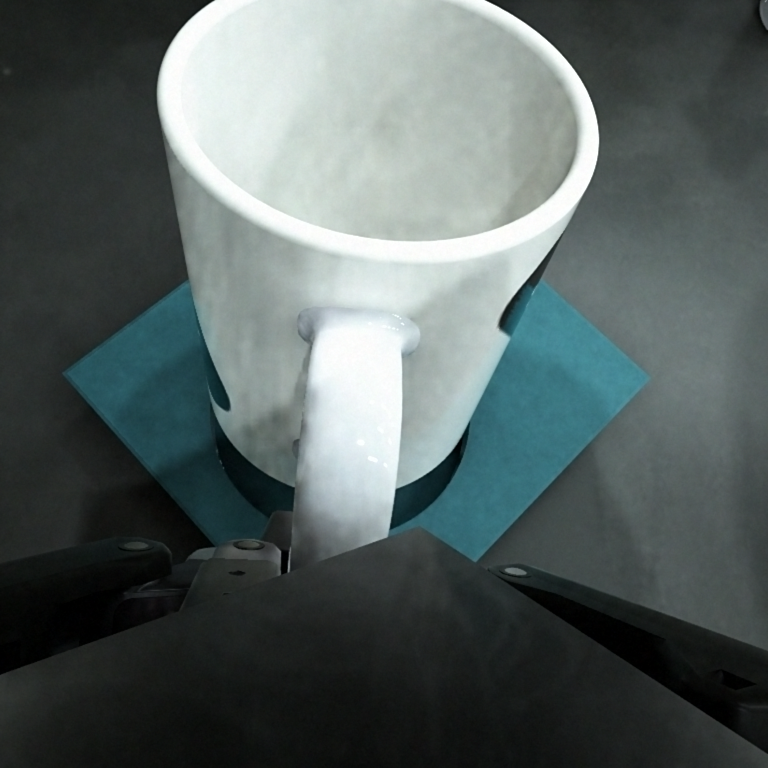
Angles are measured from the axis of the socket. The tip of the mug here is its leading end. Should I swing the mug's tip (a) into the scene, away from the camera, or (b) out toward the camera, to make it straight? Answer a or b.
a
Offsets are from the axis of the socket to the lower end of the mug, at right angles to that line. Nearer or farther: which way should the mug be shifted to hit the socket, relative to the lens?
Nearer
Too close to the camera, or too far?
Too far.
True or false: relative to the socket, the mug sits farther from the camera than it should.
True
